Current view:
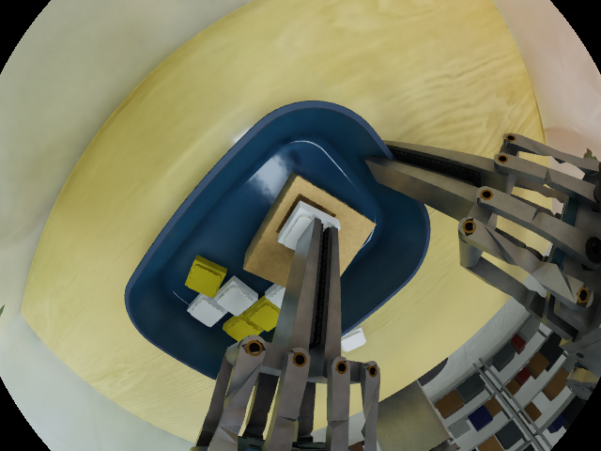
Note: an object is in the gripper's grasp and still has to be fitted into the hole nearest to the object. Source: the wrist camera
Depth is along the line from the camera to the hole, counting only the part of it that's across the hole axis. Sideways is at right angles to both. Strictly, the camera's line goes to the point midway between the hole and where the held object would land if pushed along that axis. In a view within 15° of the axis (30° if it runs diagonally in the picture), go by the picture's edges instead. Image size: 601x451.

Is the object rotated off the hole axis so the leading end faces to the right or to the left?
right

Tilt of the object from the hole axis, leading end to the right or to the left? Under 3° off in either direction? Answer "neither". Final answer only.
right

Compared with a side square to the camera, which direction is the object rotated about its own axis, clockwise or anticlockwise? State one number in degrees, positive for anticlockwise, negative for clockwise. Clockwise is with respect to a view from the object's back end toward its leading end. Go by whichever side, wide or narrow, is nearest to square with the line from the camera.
-32

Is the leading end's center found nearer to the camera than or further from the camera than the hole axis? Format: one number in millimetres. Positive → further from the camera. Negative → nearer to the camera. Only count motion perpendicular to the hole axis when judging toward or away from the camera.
0.1

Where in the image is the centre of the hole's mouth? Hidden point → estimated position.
[306, 223]

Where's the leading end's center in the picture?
[308, 226]

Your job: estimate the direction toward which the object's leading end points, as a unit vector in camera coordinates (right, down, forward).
[0.01, -0.57, 0.82]

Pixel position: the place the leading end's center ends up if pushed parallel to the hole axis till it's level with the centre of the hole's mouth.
[306, 223]

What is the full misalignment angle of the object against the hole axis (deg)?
17°
